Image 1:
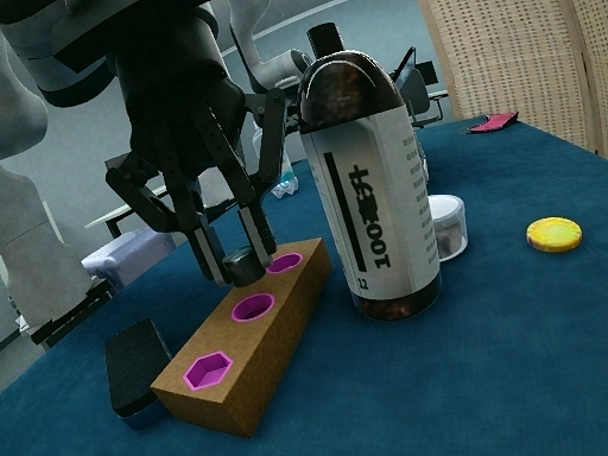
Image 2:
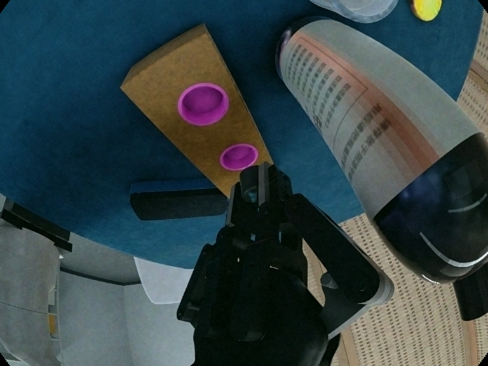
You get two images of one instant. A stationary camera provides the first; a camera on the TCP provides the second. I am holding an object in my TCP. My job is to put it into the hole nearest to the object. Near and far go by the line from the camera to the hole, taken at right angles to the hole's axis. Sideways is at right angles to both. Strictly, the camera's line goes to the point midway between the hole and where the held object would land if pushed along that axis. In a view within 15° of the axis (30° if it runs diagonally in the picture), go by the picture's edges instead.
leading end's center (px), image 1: [250, 278]
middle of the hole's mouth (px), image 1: [252, 306]
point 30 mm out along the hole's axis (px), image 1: [234, 268]
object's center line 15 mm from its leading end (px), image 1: [239, 257]
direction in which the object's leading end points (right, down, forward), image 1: [0.38, 0.89, 0.26]
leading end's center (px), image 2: [254, 174]
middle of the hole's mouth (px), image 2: [239, 158]
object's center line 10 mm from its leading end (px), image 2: [256, 185]
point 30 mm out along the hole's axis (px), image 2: [247, 188]
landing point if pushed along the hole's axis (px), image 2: [247, 153]
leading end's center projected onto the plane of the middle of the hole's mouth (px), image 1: [262, 305]
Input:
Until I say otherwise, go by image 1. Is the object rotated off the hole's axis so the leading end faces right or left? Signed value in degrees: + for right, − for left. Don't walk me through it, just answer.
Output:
2
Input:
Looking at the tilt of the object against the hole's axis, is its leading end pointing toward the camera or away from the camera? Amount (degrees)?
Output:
toward, 4°
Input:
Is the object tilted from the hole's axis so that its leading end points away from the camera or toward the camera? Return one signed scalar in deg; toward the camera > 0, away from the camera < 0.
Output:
4
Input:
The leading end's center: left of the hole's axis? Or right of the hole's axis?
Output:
right
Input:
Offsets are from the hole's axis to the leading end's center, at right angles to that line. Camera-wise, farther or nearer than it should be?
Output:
Nearer
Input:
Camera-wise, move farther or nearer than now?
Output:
Farther
